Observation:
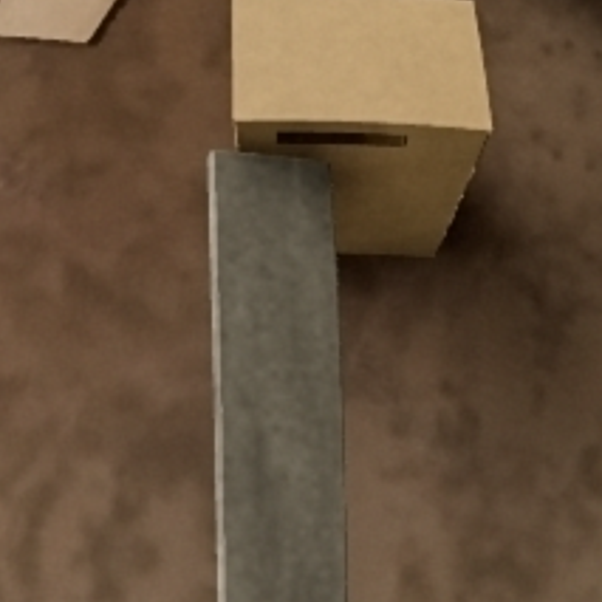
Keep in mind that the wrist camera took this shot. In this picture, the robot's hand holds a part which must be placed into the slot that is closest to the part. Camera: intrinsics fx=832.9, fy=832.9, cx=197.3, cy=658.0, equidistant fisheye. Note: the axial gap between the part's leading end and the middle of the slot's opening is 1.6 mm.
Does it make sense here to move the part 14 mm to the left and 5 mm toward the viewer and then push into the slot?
Not yet. That move goes the wrong way. Tilt the part's rear end 3.3° toward the viewer, pivoting on its leading end. Turn it 16.6° anticlockwise, as seen from its rear end. Shift the part 14 mm to the right and 5 mm toward the viewer. Then slide it straight in.
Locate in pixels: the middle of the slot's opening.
(342, 138)
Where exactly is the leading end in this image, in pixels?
(269, 158)
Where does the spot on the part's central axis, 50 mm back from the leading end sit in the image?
(279, 394)
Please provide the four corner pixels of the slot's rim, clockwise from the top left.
(276, 131), (408, 135), (405, 147), (276, 143)
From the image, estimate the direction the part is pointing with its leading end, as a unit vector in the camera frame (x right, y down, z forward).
[-0.02, -0.99, -0.12]
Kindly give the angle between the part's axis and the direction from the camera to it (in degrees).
62.9°
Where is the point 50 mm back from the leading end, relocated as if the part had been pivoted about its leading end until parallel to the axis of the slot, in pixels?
(271, 391)
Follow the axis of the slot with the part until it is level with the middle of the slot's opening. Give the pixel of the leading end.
(269, 151)
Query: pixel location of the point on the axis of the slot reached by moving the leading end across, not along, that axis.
(342, 145)
